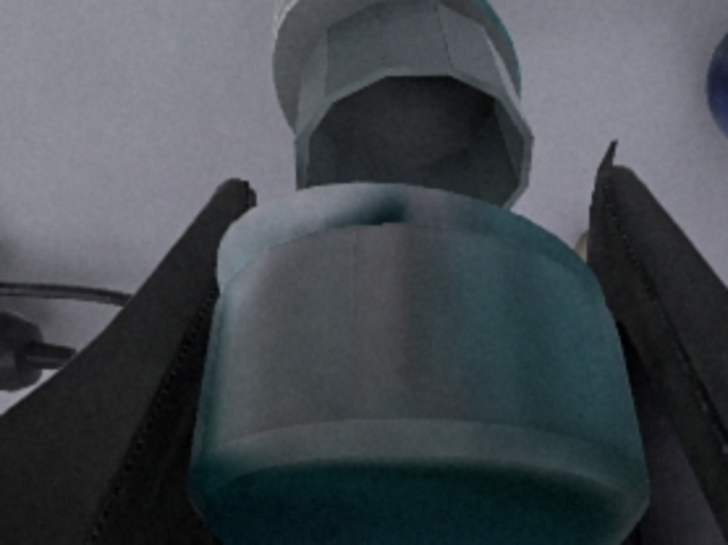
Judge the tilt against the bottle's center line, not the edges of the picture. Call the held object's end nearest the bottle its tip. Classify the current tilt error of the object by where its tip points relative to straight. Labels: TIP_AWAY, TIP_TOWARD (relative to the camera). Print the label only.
TIP_TOWARD

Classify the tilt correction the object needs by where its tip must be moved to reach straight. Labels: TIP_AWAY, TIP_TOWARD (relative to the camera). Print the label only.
TIP_AWAY

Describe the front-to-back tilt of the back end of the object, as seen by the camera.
Leaning away from the camera

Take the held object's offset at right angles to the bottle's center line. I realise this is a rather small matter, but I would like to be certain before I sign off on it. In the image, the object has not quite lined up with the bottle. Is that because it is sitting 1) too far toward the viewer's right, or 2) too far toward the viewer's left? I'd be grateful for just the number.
2

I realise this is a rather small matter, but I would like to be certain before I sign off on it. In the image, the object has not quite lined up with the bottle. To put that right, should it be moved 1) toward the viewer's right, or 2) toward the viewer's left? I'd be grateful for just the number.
1

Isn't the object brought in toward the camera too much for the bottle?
Yes

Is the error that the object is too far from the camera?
No

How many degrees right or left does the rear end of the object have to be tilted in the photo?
8° right.
